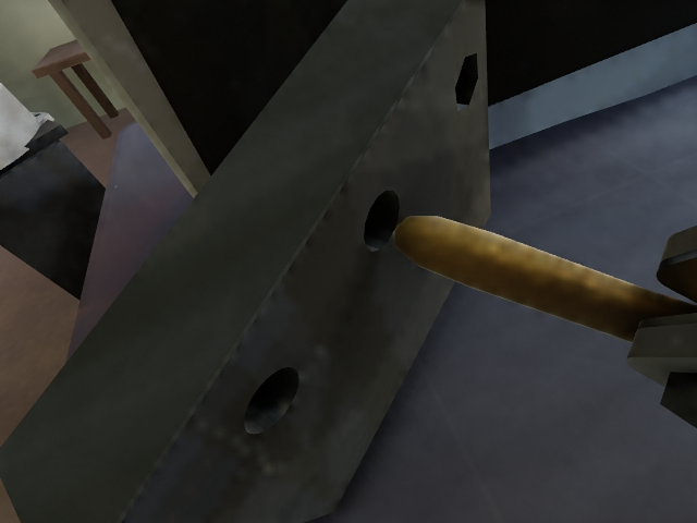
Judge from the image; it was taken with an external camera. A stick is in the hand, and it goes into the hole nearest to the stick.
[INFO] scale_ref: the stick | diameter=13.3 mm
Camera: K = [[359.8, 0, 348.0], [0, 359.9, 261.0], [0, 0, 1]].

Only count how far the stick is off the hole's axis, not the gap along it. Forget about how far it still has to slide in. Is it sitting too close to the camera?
No
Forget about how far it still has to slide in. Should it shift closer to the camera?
Yes
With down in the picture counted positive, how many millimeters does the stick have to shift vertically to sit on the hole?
-1.0 mm
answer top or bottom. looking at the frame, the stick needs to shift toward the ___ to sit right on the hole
top
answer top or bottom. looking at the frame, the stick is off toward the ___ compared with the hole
bottom
